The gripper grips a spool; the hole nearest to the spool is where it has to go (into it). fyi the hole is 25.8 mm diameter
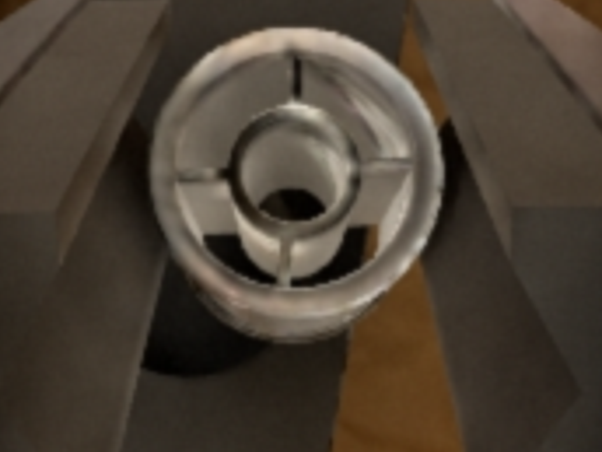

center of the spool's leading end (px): (291, 227)
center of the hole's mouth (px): (189, 263)
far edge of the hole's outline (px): (182, 155)
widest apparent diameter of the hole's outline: 229 px
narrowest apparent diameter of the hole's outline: 220 px
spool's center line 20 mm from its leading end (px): (292, 196)
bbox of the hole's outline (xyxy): [75, 155, 304, 377]
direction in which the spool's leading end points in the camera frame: [-0.04, 0.07, 1.00]
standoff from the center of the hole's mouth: 4.7 mm
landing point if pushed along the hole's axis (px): (290, 239)
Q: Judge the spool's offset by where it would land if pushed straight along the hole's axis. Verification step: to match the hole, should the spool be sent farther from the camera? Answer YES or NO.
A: NO
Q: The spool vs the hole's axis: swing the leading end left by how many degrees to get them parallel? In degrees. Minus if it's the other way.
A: 1
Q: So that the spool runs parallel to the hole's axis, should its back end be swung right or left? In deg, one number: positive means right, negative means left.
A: 1
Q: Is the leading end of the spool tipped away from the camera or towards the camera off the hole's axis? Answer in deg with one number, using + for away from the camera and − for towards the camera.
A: 8
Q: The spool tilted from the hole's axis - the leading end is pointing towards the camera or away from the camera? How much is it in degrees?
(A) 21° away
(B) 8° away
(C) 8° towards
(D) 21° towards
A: B
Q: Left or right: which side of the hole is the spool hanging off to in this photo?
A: right
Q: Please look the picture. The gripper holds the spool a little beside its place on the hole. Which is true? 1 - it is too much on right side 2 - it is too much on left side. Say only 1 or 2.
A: 1
